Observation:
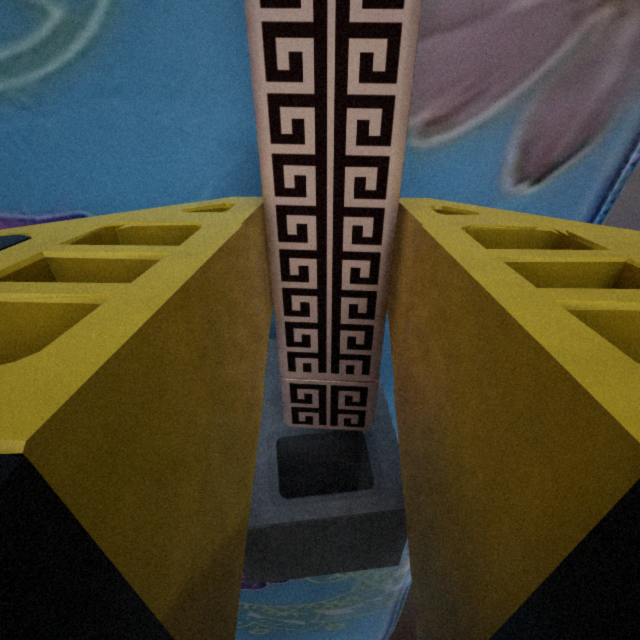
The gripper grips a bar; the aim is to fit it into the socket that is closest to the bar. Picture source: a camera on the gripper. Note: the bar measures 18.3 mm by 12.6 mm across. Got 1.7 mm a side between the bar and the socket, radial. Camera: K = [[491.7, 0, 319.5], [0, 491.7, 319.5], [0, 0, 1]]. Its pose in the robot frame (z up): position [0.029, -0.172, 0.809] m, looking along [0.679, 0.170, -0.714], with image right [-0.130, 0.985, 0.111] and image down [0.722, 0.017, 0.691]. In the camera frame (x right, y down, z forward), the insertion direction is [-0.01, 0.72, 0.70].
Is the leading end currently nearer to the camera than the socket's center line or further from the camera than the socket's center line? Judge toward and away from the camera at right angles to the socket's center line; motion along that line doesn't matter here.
Further

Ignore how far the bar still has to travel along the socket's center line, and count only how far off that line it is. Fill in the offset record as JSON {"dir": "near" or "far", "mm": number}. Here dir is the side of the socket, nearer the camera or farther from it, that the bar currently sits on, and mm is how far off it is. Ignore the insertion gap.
{"dir": "far", "mm": 2.3}

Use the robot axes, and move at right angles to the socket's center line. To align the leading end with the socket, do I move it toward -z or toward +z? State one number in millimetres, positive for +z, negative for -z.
2.2

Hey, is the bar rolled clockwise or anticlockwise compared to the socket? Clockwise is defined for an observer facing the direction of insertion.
Clockwise

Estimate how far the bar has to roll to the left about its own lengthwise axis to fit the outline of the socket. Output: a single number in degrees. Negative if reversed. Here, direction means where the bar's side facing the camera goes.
-11

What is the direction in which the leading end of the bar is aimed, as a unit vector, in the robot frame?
[0.99, 0.14, 0.02]

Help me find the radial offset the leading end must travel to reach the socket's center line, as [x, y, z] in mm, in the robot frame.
[0.1, -1.1, 2.2]

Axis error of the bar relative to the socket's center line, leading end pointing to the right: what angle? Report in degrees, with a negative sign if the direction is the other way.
1

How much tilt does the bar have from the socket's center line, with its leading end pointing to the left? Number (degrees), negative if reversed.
-1

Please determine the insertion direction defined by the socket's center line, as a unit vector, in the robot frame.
[0.99, 0.12, 0.00]

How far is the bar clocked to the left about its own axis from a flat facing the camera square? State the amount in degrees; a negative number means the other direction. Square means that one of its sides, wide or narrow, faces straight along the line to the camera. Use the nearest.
3

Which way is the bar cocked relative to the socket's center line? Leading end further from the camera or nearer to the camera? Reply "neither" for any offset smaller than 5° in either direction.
neither
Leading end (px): x=328, y=407
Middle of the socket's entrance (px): x=323, y=462
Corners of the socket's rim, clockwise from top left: x=275, y=437, x=362, y=428, x=375, y=488, x=279, y=499
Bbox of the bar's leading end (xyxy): [283, 383, 370, 434]
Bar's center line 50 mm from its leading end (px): x=330, y=196
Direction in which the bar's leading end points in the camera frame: [0.01, 0.73, 0.68]
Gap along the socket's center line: 18.4 mm
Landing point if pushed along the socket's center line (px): x=327, y=453
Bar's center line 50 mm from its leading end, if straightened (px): x=335, y=199
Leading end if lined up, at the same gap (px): x=324, y=416
